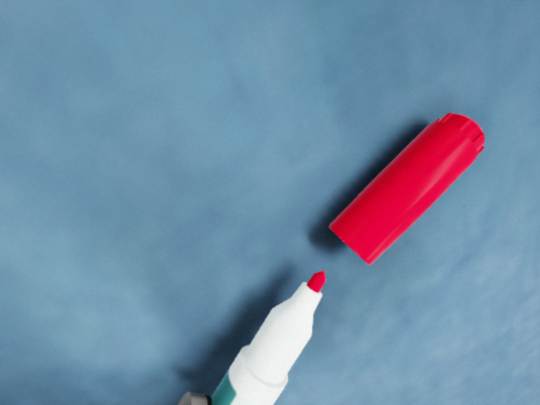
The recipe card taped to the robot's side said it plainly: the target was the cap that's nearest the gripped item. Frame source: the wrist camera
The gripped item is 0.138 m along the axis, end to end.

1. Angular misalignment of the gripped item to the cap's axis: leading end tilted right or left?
left
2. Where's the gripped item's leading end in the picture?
(324, 270)
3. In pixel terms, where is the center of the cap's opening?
(348, 245)
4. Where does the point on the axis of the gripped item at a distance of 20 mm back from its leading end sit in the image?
(289, 326)
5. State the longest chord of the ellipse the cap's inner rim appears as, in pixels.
48
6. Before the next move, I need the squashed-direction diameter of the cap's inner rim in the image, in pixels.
0
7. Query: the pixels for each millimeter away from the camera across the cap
0.0
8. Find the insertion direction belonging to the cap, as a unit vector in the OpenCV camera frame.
[0.68, -0.72, -0.13]
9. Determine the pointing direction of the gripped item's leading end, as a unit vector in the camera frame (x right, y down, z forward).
[0.52, -0.85, -0.09]
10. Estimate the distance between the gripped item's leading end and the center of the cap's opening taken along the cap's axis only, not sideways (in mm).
10.0
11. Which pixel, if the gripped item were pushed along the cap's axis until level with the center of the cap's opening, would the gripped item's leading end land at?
(348, 245)
